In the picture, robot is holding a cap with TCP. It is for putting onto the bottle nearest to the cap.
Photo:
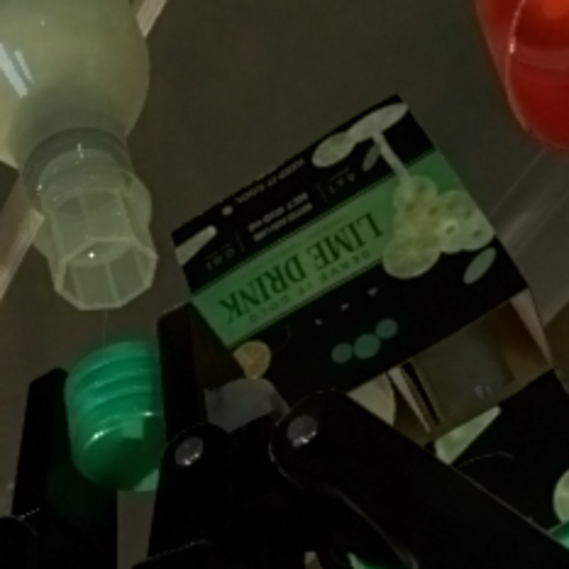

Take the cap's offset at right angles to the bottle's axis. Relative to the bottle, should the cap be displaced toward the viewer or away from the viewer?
Toward the viewer
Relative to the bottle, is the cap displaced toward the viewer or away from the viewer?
Away from the viewer
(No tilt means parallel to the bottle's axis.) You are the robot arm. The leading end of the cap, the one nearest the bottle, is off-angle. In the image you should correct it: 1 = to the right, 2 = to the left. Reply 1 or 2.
2
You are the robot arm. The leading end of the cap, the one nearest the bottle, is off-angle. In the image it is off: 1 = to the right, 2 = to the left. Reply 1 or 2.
1
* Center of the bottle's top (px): [106, 273]
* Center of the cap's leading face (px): [131, 381]
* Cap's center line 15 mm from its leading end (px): [141, 446]
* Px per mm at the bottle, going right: 5.3
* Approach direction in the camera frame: [-0.25, -0.69, 0.68]
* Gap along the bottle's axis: 14.8 mm
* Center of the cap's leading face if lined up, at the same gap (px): [122, 331]
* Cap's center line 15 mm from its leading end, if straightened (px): [149, 444]
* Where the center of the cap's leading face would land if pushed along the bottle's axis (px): [115, 325]
